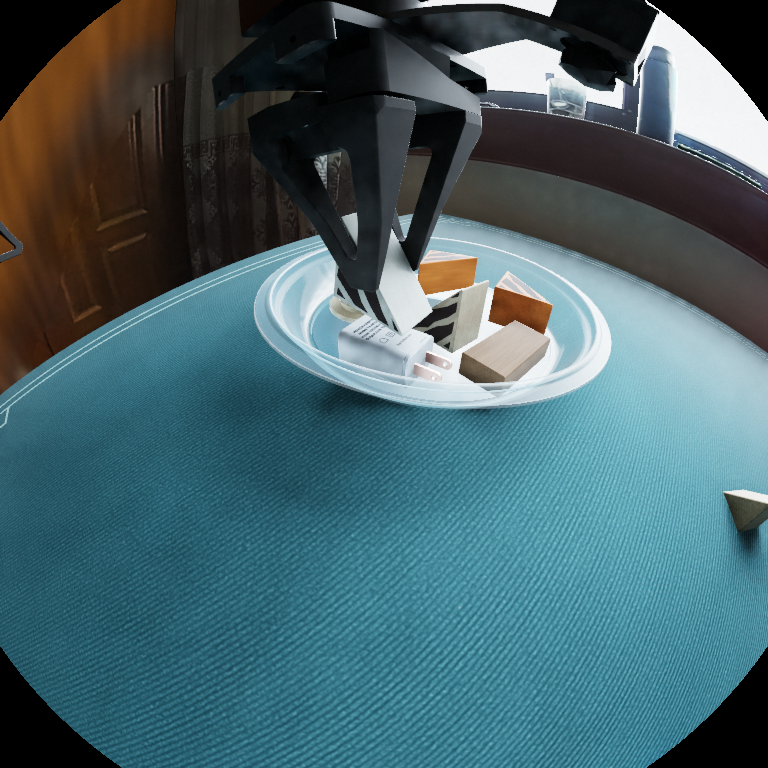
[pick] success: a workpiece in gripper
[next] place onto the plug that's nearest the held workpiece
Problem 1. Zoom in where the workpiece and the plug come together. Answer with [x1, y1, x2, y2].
[240, 170, 440, 370]
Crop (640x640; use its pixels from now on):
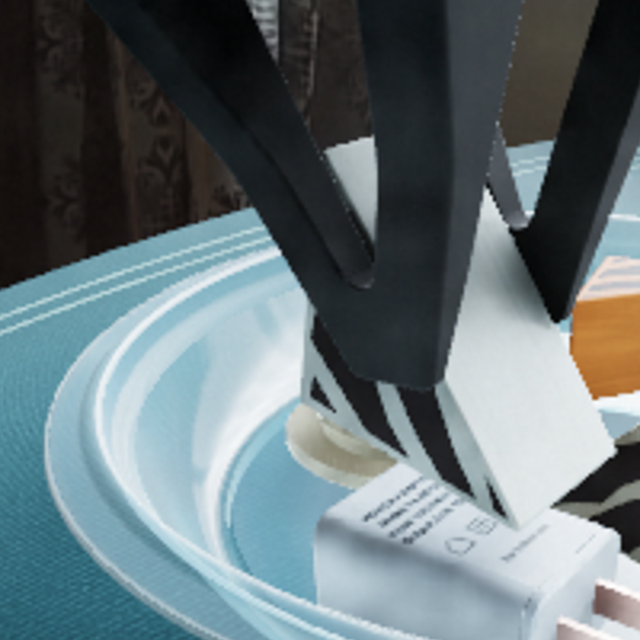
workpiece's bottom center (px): (457, 427)
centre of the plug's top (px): (466, 519)
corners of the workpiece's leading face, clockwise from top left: (297, 403), (409, 340), (615, 454), (517, 536)
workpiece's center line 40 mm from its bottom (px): (506, 190)
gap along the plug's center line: 17.2 mm
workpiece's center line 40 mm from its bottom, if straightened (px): (460, 171)
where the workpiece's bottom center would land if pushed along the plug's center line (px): (456, 522)

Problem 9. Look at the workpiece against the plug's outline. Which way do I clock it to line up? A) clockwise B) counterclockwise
B

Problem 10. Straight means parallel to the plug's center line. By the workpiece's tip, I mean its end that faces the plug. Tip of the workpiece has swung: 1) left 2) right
1

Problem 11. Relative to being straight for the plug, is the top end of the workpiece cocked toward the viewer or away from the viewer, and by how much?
Toward the viewer, 10°

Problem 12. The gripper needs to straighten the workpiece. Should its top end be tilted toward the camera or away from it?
away

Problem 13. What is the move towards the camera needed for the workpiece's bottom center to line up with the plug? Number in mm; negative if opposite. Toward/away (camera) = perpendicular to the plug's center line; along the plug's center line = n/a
-0.7
